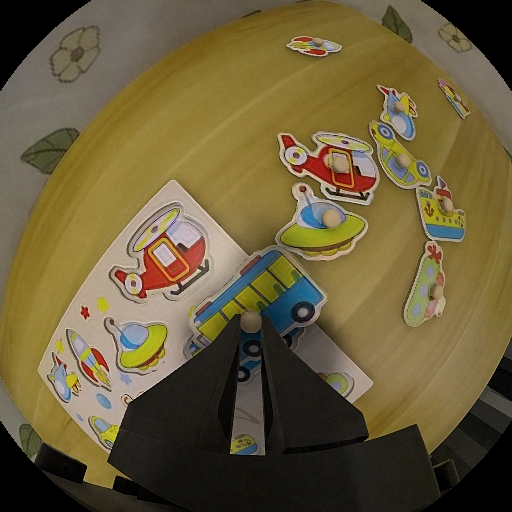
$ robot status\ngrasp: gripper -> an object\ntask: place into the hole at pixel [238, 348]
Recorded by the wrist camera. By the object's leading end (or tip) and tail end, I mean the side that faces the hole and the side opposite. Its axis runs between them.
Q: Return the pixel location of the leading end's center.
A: (252, 315)

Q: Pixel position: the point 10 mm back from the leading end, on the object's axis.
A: (251, 324)

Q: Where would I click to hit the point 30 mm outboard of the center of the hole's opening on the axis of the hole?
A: (233, 371)

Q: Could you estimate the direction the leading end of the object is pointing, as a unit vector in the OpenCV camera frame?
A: [0.02, -0.23, 0.97]

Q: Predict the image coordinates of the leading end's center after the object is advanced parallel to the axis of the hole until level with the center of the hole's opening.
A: (252, 311)

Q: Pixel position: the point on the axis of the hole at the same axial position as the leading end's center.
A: (237, 355)

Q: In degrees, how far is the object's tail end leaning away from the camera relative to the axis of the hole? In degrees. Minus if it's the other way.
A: 15

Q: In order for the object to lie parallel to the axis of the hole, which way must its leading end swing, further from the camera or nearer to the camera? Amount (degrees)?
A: 15 degrees further

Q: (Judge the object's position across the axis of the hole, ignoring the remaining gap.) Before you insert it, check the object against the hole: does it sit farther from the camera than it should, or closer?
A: Closer

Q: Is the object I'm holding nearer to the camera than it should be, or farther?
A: It's nearer than it should be.
